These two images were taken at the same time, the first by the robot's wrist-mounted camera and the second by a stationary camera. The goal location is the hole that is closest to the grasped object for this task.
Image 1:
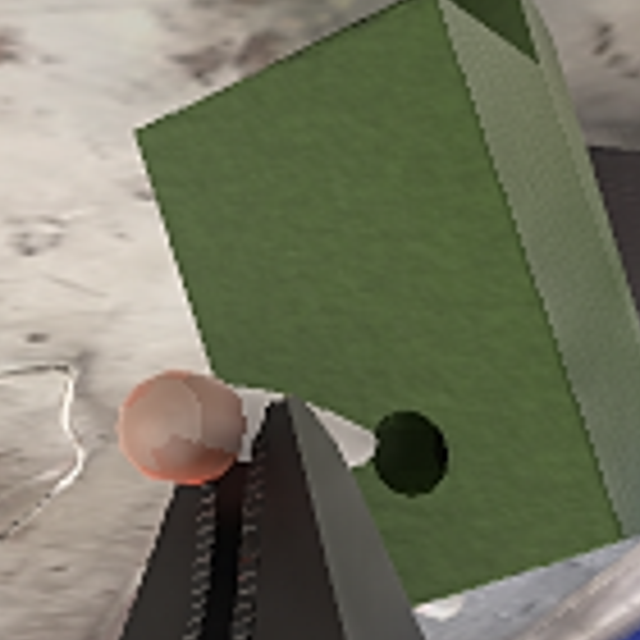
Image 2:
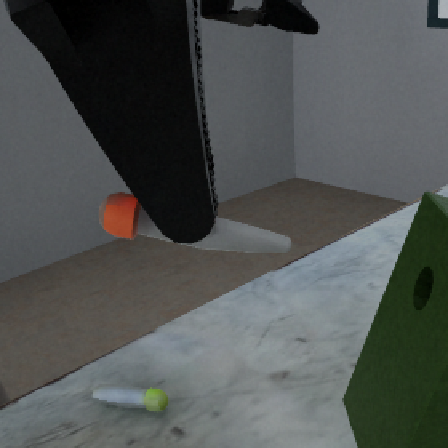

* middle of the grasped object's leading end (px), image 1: (358, 449)
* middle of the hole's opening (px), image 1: (408, 453)
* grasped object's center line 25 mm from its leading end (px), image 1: (177, 417)
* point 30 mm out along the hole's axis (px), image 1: (257, 467)
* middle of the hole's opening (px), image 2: (422, 288)
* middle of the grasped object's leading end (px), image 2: (290, 245)
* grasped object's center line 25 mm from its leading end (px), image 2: (117, 214)
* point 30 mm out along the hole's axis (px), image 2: (223, 237)
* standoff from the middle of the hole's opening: 20.3 mm
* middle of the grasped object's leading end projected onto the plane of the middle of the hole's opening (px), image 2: (417, 277)
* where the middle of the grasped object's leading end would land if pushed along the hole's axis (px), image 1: (447, 442)
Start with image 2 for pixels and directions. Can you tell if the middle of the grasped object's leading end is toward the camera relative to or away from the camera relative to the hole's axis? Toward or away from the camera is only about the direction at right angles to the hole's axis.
away
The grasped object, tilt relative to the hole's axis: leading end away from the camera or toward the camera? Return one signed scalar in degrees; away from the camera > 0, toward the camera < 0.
-1
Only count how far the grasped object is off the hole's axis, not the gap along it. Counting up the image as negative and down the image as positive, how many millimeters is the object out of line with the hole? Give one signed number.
-1.4 mm
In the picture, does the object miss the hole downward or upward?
It misses upward in the picture.
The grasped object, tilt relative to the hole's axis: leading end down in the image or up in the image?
up
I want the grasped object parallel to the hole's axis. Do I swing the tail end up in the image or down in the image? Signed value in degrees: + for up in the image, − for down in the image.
6
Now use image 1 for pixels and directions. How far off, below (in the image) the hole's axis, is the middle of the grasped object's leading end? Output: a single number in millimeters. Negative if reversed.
-0.6
